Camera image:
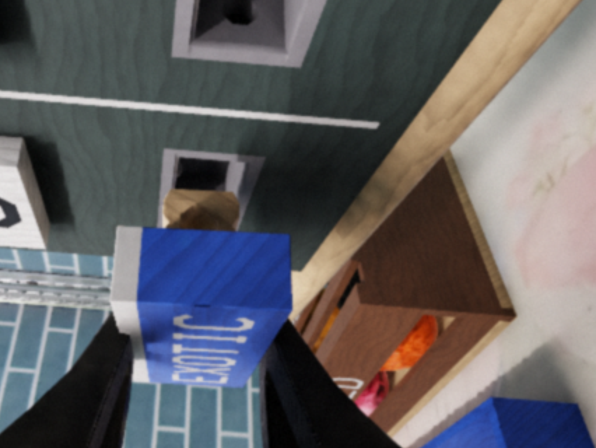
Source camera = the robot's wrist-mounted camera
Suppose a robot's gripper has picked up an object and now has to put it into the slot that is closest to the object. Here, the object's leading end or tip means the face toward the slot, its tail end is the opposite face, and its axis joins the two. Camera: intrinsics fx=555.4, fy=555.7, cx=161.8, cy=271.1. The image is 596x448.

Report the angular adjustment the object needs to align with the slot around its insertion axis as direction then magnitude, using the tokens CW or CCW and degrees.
CW 3

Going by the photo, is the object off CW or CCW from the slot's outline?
It's off 3° CCW.

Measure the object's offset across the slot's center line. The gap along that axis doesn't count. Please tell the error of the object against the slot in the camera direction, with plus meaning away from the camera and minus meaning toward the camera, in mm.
-18 mm

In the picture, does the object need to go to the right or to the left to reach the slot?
It needs to go to the right.

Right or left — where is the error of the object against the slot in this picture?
Left
